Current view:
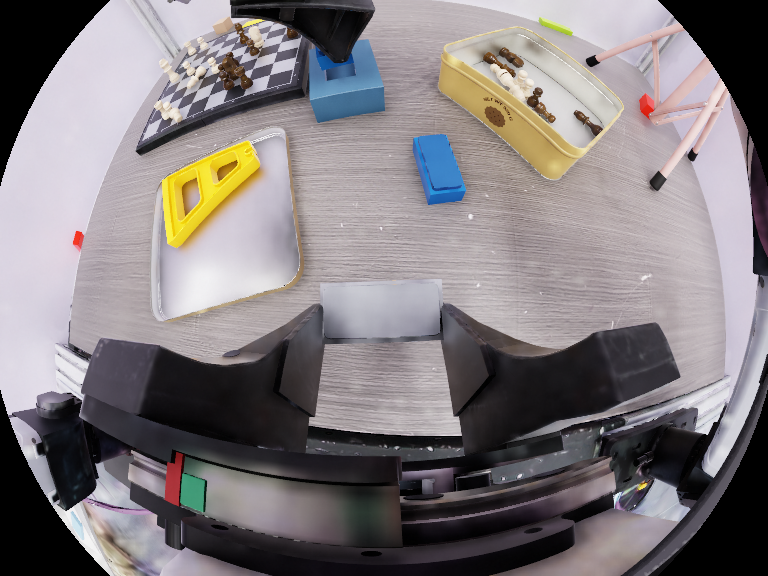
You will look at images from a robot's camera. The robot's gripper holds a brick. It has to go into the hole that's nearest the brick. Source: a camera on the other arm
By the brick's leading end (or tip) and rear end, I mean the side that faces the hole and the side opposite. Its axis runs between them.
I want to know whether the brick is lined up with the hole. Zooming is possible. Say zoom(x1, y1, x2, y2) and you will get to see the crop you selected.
zoom(290, 0, 410, 120)
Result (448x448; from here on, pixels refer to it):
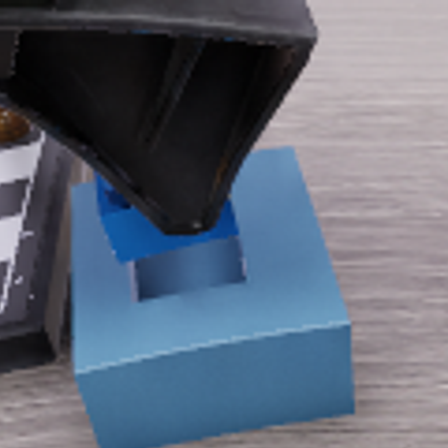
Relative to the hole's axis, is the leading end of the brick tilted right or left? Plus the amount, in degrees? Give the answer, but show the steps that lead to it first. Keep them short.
Leading end at (166, 179)
10 mm back along its center line: (158, 155)
If it were straight, that would be at (161, 151)
The difference has a component of 2.9 px left
At about 3.79 px/mm, that's 2.9 / 3.79 = 0.8 mm
Its rear end leans asin(0.8 / 10) = 5° that way, so its leading end points right
Final answer: Right, 5°
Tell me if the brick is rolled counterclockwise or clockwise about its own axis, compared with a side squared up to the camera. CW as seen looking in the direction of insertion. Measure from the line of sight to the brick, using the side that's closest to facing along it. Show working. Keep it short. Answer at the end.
Across its leading end, its midline runs from (110, 195) to (224, 166)
Square to the camera, that would run from (110, 197) to (223, 164)
So it's rolled about 4° clockwise
Final answer: Clockwise
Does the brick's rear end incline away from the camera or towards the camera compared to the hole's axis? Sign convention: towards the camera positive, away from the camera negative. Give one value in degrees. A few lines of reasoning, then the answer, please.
If it were straight, the brick would be seen about 61° from end-on
It's seen about 51° from end-on
Its rear end leans 61 - 51 = 10° towards the camera, so its leading end points away from the camera
Final answer: +10
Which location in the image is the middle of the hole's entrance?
(181, 235)
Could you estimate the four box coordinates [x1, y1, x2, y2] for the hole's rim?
[123, 179, 249, 303]
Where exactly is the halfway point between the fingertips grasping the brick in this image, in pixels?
(142, 156)
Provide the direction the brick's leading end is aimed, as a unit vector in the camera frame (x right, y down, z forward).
[0.07, -0.02, 1.00]
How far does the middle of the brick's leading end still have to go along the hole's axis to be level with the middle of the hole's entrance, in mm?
29.2 mm
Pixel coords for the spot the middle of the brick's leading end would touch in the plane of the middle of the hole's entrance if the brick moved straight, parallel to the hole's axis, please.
(182, 256)
